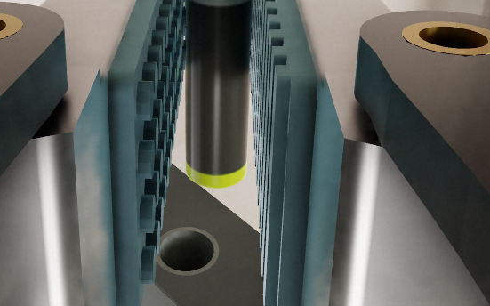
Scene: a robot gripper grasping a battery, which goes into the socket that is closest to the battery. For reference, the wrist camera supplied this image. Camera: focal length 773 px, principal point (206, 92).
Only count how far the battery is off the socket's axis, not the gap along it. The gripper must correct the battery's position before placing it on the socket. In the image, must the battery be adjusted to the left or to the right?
To the left
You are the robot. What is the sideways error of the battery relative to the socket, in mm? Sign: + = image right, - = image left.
+6 mm
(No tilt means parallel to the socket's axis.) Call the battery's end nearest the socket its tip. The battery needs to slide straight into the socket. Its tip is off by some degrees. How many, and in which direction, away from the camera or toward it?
4 degrees, toward the camera.
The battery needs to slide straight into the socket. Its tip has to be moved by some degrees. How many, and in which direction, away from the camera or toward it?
4 degrees, away from the camera.
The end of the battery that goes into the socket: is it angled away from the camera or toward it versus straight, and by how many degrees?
Toward the camera, 4°
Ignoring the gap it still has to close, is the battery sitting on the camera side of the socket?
Yes
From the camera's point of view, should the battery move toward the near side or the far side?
Toward the far side.
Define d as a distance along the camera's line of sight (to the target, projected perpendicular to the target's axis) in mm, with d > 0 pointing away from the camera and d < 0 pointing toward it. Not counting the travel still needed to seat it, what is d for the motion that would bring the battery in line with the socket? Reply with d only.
9
